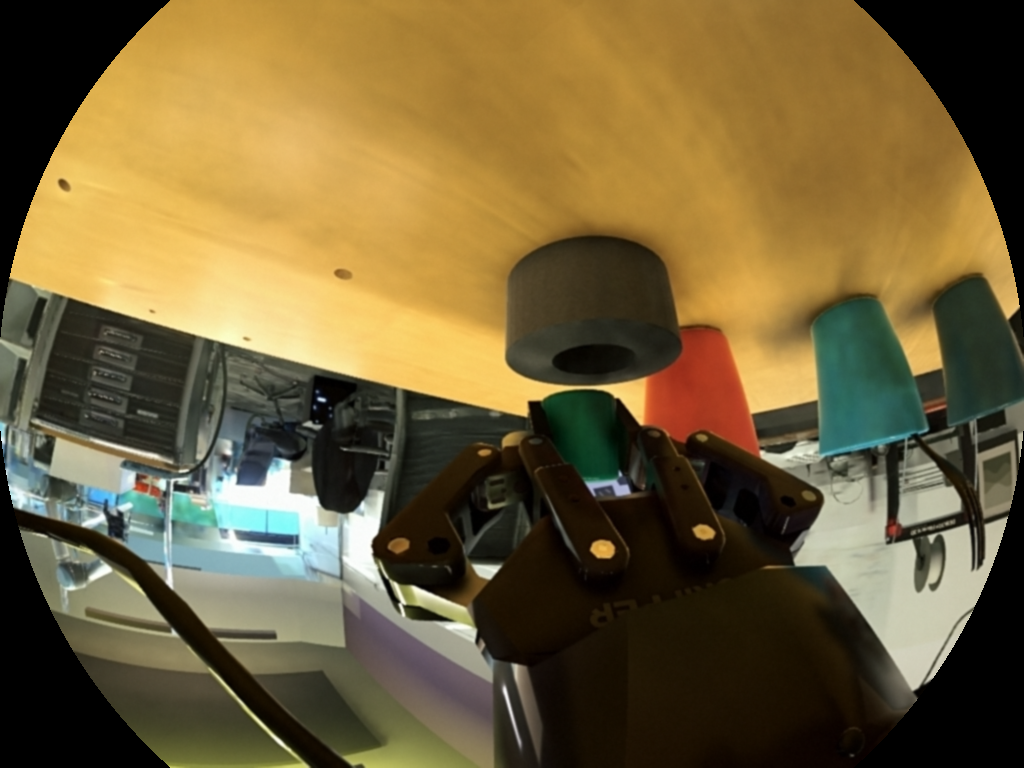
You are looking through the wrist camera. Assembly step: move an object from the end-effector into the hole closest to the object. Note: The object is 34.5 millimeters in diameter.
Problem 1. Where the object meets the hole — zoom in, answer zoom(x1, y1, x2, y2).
zoom(450, 330, 670, 550)
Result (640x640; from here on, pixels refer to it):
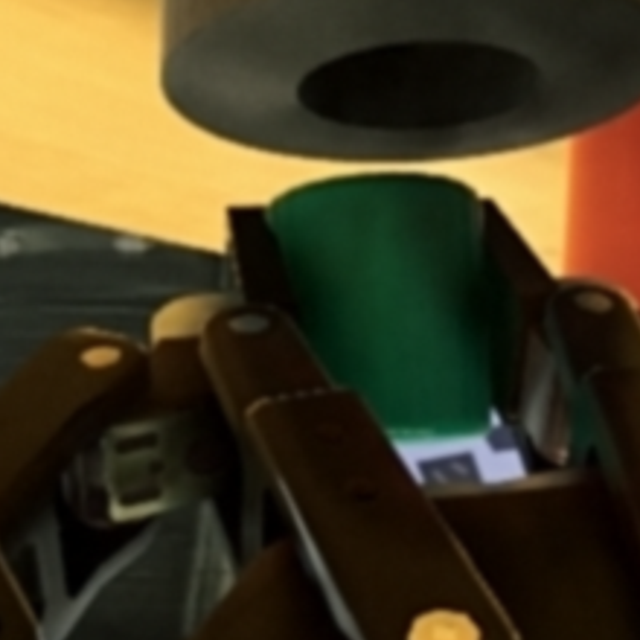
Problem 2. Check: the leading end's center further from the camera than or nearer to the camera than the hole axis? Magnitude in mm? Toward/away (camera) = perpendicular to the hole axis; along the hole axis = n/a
13.8 mm further
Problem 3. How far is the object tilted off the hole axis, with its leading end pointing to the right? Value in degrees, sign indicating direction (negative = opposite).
-1
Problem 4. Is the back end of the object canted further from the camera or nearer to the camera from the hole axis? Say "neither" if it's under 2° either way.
neither
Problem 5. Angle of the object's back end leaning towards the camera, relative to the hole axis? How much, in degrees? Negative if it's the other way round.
1
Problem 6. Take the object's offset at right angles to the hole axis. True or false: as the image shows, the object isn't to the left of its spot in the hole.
False
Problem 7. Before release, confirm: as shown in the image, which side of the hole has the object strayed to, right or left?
Left
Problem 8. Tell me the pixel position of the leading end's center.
[371, 200]
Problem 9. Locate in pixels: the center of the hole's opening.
[420, 90]
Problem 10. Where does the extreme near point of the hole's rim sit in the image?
[420, 40]
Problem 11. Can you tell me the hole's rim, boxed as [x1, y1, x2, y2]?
[296, 40, 543, 130]
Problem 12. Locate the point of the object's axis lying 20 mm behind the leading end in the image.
[379, 325]
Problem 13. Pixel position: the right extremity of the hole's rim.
[543, 83]
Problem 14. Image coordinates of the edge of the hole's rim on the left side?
[296, 97]
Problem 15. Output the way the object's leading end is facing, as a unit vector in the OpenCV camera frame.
[-0.01, -0.95, 0.31]
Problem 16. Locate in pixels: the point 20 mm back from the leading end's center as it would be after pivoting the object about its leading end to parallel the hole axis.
[375, 325]
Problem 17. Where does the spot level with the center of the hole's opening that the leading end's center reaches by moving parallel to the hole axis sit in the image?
[368, 122]
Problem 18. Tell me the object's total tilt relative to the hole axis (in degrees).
2
